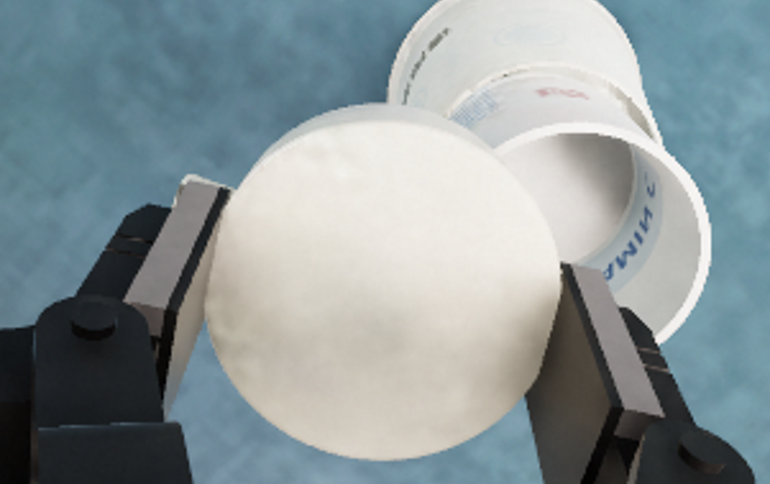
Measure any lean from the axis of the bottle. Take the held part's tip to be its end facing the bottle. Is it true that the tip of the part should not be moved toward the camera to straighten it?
No
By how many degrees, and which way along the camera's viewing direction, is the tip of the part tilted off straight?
2° away from the camera
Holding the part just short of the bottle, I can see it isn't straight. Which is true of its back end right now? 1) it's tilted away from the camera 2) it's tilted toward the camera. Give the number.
2
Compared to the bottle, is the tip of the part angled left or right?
Left.
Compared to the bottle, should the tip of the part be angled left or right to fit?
Right.
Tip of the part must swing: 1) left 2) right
2
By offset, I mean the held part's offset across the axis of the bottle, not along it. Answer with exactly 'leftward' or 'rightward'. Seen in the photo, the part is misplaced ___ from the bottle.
leftward
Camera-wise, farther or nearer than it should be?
Nearer
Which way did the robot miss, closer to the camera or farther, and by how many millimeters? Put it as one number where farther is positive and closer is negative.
-11.6 mm
